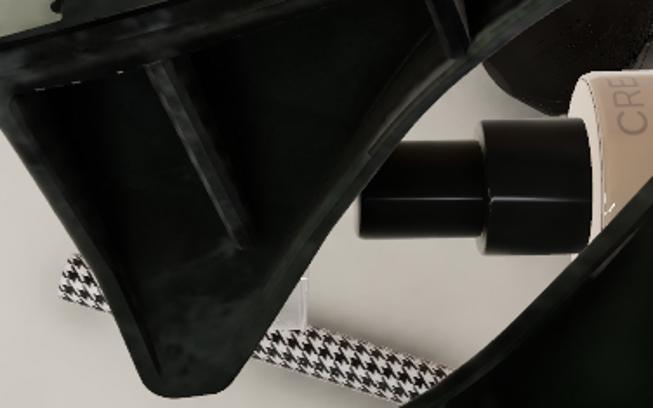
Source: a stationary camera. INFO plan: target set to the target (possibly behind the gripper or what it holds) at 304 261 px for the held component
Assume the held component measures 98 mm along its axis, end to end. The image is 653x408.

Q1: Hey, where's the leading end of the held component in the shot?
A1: x=353, y=191
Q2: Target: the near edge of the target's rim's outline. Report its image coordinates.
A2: x=308, y=262
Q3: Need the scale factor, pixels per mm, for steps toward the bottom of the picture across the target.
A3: 6.3
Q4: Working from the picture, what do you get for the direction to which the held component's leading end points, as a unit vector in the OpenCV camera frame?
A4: [-1.00, 0.03, -0.05]
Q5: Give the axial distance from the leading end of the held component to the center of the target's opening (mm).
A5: 9
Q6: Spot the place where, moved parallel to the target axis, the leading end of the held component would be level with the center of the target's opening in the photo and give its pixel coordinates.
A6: x=301, y=190
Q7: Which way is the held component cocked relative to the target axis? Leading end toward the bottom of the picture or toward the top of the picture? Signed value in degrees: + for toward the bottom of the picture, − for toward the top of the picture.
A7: 2
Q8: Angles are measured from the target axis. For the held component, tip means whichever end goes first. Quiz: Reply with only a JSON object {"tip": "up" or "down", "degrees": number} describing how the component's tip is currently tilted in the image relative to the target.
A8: {"tip": "down", "degrees": 2}
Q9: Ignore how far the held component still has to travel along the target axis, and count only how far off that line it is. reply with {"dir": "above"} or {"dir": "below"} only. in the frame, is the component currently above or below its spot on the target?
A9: {"dir": "above"}
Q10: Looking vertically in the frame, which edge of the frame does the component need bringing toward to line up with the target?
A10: The bottom edge
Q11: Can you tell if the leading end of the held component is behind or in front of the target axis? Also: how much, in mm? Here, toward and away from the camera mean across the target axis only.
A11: Can't tell exactly from this view: somewhere between 1 mm in front and 20 mm behind. A closer look or another angle would help.
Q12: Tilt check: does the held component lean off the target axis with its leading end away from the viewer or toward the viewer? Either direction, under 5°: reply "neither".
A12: neither
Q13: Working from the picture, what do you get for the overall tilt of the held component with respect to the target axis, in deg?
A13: 2
